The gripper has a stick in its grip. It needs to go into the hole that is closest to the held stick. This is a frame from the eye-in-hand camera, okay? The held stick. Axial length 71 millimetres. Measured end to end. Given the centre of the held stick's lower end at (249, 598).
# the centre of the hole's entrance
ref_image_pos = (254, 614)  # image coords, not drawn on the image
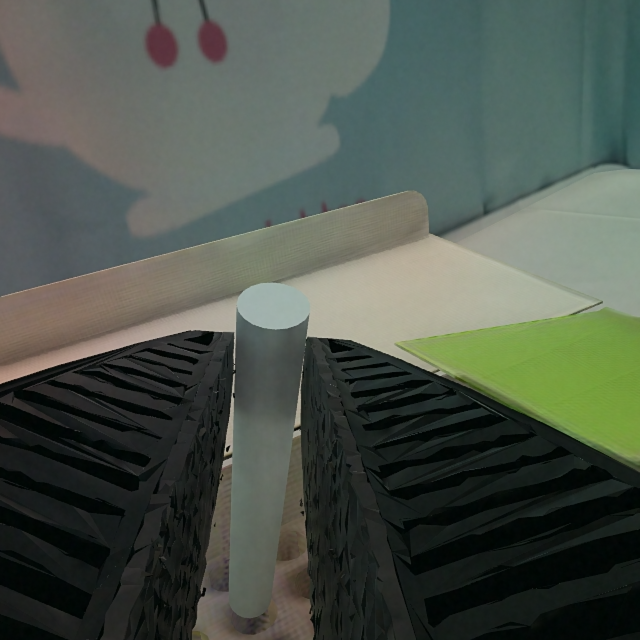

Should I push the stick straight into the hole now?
Not yet. Swing the stick's back end 8° to the left and 19° away from the viewer, pivoting on its leading end. Then slide it straight in.

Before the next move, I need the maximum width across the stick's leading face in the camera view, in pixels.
43 px

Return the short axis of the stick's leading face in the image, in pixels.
41 px

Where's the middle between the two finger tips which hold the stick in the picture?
(268, 365)

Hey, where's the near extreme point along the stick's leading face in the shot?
(253, 619)

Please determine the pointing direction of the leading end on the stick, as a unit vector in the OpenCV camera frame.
[-0.11, 0.76, 0.64]

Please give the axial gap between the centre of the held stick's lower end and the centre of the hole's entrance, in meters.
0.0045 m
